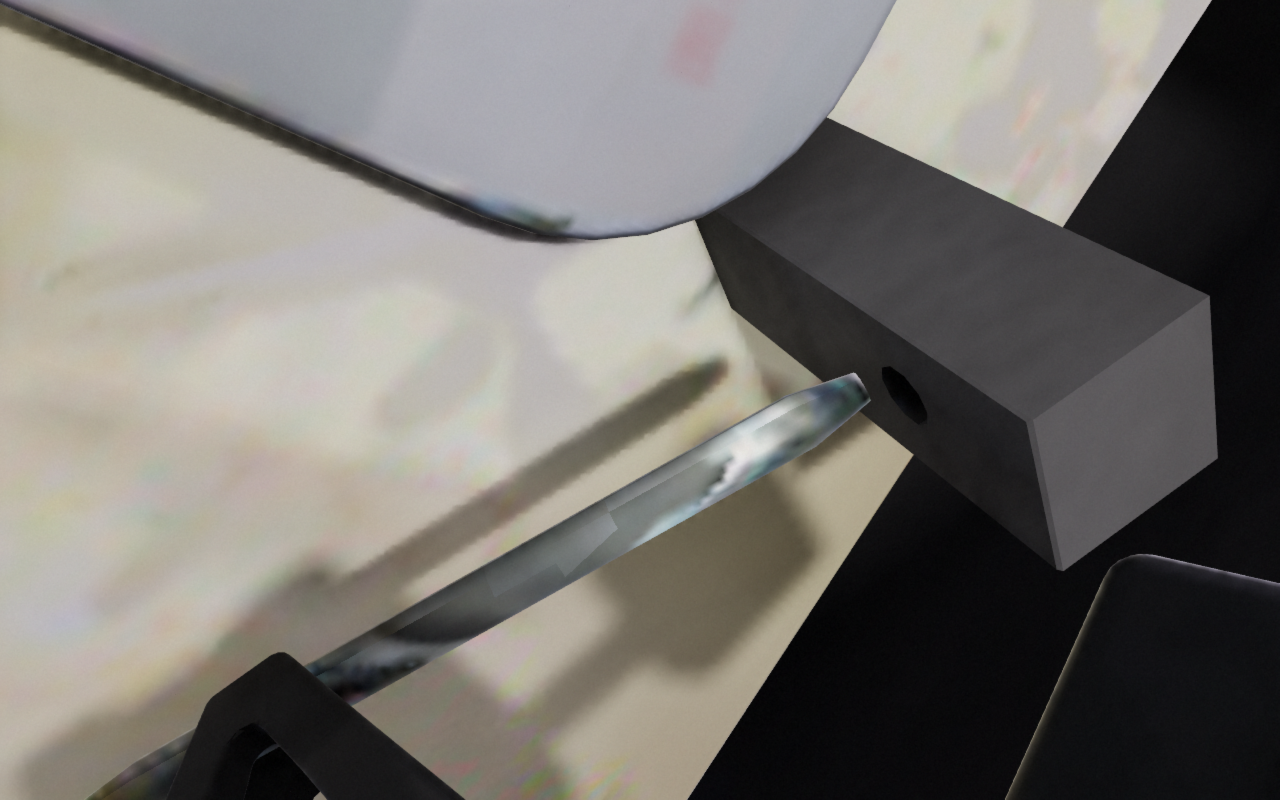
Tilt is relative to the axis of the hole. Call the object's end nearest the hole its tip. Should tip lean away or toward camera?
away
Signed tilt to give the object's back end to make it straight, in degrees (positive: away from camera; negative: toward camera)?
-10°
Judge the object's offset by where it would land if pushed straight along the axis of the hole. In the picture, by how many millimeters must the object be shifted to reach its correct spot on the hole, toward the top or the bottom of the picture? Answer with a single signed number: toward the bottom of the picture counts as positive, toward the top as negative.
+5 mm
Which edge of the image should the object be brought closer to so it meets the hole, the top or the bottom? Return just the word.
bottom
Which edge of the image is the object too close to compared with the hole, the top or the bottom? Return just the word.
top
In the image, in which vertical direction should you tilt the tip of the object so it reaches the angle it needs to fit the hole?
Up
